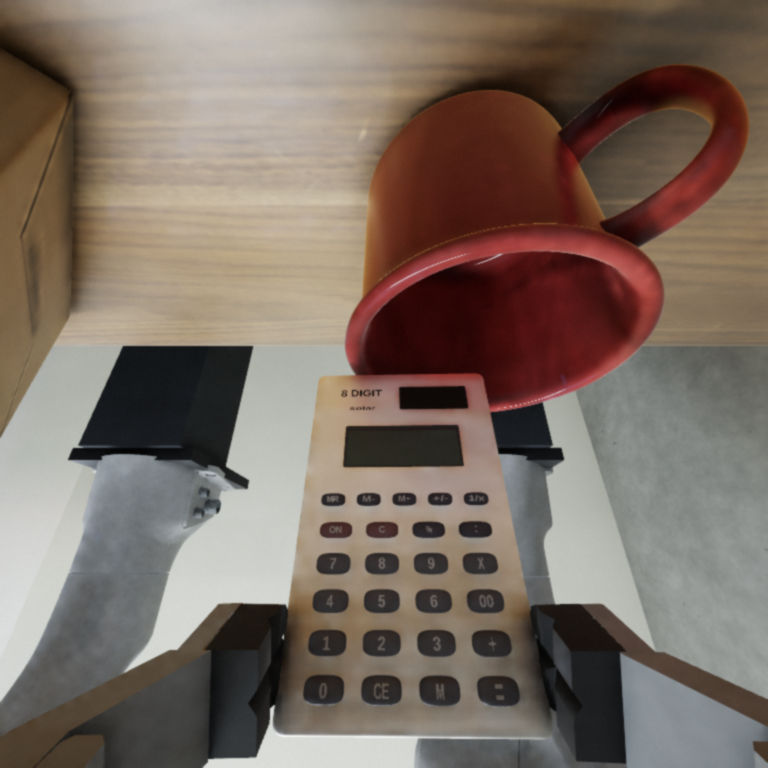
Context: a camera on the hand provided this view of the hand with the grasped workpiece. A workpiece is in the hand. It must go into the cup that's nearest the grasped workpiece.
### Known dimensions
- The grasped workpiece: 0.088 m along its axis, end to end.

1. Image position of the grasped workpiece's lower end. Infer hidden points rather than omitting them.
(401, 377)
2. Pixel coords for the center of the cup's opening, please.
(488, 359)
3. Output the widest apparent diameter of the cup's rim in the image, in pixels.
292
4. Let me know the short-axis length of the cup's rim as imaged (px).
150
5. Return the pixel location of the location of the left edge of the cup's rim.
(362, 371)
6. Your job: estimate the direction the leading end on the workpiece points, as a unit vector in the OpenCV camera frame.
[0.02, -0.82, 0.57]
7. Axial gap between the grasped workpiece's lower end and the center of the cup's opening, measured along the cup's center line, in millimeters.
0.6 mm
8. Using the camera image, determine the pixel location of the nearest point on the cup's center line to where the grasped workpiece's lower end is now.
(488, 360)
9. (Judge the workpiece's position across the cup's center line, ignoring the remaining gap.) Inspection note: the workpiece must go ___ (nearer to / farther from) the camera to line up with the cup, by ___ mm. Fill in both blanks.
Nearer to, 5.7 mm
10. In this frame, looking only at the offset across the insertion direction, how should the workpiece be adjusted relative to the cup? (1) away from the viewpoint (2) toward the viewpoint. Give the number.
2
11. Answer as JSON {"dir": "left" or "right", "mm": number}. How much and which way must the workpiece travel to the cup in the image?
{"dir": "right", "mm": 28.7}
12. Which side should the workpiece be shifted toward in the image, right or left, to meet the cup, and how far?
Right, 28.7 mm
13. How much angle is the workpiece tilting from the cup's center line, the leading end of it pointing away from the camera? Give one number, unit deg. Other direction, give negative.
6
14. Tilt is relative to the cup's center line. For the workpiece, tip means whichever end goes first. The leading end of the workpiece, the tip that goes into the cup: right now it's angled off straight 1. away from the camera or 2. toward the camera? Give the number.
1
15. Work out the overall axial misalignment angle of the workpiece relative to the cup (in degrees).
6
